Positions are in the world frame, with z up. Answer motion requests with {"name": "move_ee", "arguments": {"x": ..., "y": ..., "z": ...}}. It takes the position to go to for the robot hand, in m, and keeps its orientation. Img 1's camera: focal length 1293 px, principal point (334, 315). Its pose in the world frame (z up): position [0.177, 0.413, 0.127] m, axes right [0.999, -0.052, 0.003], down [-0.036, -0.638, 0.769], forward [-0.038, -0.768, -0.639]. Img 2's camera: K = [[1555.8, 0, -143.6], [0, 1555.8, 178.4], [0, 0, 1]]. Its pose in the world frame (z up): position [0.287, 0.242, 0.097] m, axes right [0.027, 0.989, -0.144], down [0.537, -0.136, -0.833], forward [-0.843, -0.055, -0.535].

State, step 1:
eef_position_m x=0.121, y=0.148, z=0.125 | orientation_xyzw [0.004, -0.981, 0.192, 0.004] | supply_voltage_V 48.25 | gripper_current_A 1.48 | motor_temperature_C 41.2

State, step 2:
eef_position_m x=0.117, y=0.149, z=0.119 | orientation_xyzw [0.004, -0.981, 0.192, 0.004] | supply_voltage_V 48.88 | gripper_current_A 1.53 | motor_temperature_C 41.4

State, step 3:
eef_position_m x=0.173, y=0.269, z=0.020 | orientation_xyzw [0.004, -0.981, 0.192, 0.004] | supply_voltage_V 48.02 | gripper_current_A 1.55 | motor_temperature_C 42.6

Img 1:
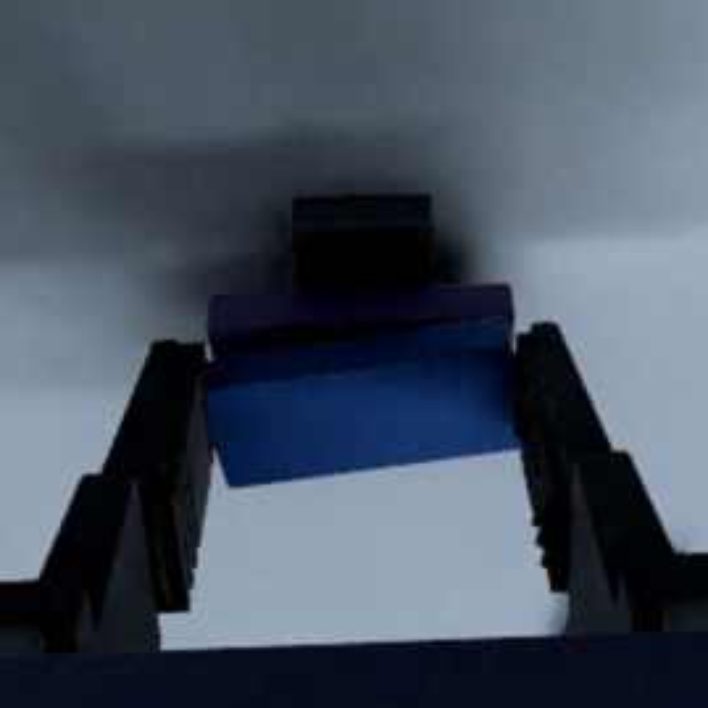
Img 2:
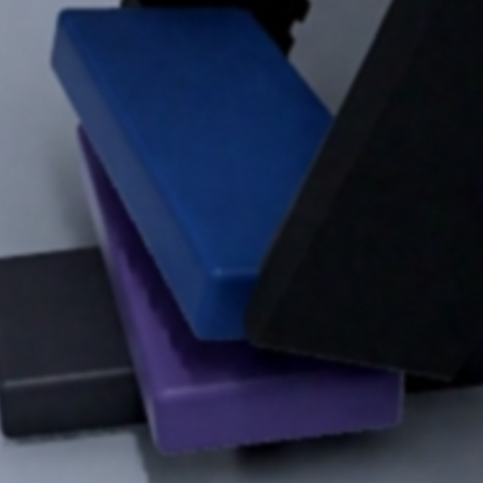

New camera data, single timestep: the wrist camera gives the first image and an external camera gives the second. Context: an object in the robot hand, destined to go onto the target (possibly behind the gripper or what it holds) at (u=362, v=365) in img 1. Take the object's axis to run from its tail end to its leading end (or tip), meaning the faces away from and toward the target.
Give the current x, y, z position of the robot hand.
x=0.173, y=0.269, z=0.020

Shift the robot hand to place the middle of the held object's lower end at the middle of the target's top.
{"name": "move_ee", "arguments": {"x": 0.173, "y": 0.269, "z": 0.016}}

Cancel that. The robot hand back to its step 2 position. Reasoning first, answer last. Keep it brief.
Now at x=0.173, y=0.269, z=0.020
Move by x=-0.056, y=-0.120, z=0.099
x: 0.173 - 0.056 = 0.117
y: 0.269 - 0.120 = 0.149
z: 0.020 + 0.099 = 0.119
=> {"name": "move_ee", "arguments": {"x": 0.117, "y": 0.149, "z": 0.119}}
